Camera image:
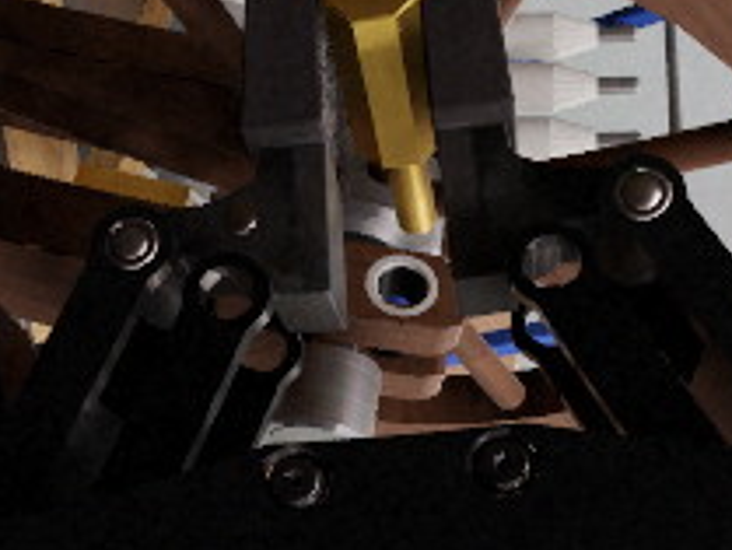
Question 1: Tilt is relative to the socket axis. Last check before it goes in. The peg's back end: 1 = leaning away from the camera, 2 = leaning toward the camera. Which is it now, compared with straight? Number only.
2
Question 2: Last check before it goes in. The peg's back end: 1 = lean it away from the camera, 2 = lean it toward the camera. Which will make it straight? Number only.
1
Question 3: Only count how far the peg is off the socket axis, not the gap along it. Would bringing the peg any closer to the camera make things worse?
No
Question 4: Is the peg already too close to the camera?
No
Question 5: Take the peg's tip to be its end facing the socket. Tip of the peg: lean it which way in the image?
Left
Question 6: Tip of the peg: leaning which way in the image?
Right
